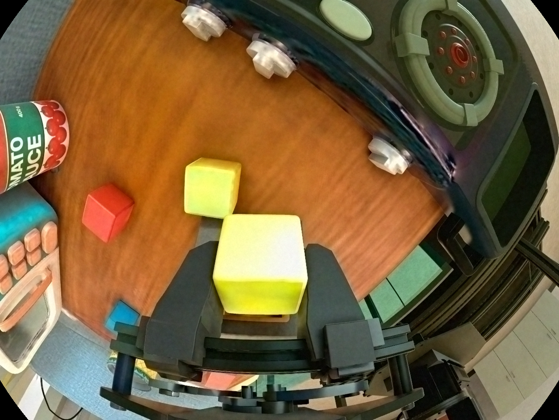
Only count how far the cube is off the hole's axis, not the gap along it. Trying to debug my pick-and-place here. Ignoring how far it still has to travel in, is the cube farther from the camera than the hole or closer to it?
Closer
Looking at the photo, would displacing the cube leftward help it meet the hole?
Yes
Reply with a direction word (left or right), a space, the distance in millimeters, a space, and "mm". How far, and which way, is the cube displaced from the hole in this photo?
right 4 mm
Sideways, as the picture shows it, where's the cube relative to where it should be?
Too far right
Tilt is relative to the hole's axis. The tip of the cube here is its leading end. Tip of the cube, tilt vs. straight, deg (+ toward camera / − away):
7.8°
